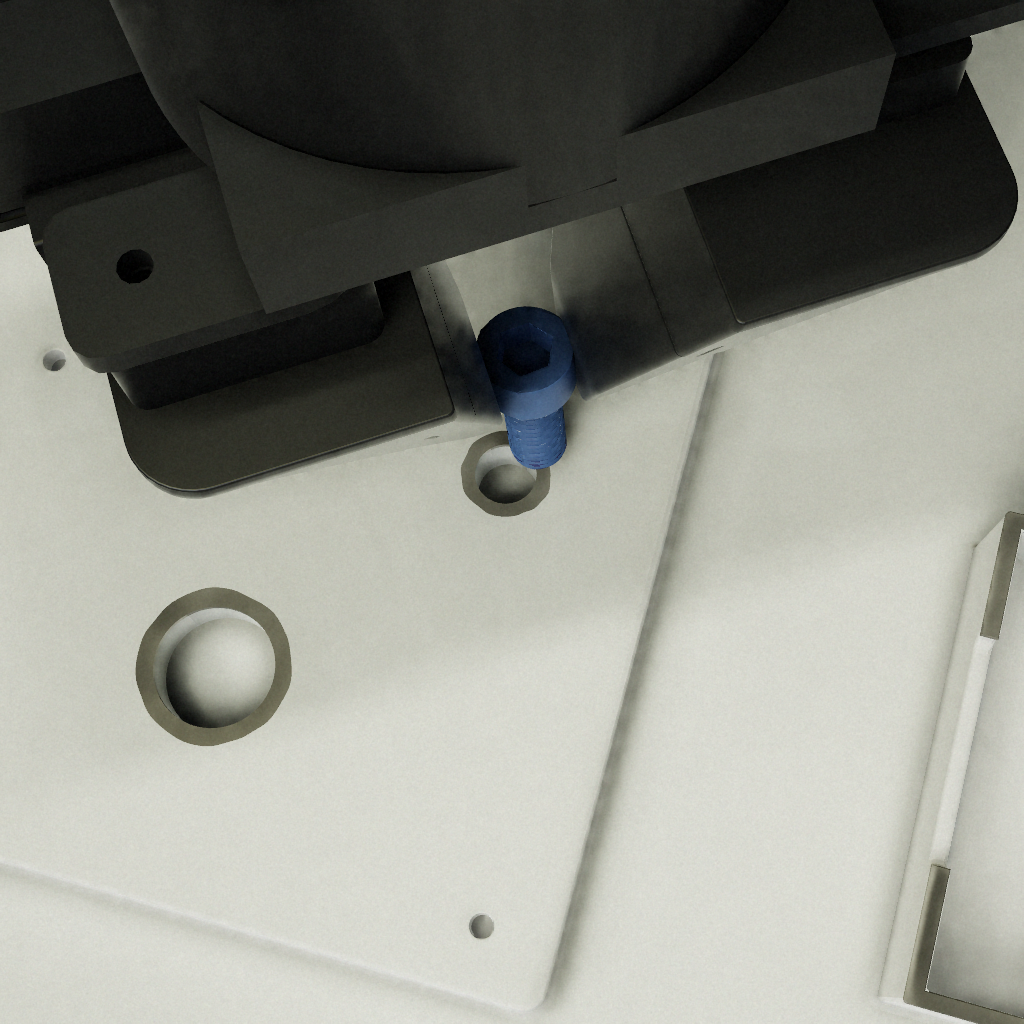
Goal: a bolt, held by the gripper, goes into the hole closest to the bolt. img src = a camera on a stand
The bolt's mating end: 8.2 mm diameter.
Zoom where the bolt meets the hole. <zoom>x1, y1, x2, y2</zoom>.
<zoom>440, 330, 680, 570</zoom>
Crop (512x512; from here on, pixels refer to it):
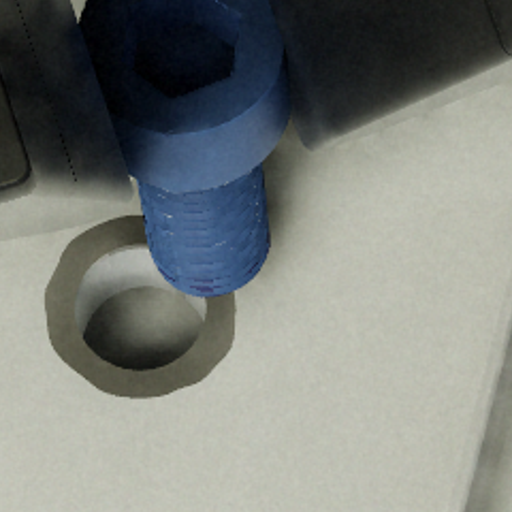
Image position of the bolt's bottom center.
(209, 241)
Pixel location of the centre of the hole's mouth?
(140, 307)
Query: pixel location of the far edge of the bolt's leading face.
(204, 186)
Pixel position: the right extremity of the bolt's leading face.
(271, 234)
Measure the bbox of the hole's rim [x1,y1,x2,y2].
[74, 243, 206, 370]
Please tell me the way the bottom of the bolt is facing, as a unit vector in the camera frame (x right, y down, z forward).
[0.07, 0.39, 0.92]
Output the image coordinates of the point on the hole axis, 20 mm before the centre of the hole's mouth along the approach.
(128, 215)
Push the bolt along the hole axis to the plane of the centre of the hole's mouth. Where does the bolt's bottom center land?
(209, 245)
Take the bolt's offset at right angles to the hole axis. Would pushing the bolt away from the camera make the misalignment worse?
Yes
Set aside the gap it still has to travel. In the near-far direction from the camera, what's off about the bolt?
It's too far from the camera.
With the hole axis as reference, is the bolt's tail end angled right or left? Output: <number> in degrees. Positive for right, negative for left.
-2
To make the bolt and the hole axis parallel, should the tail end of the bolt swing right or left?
right
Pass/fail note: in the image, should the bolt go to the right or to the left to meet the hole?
To the left
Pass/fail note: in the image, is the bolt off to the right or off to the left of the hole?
Off to the right
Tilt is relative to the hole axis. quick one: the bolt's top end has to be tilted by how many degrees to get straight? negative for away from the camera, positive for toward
+8°
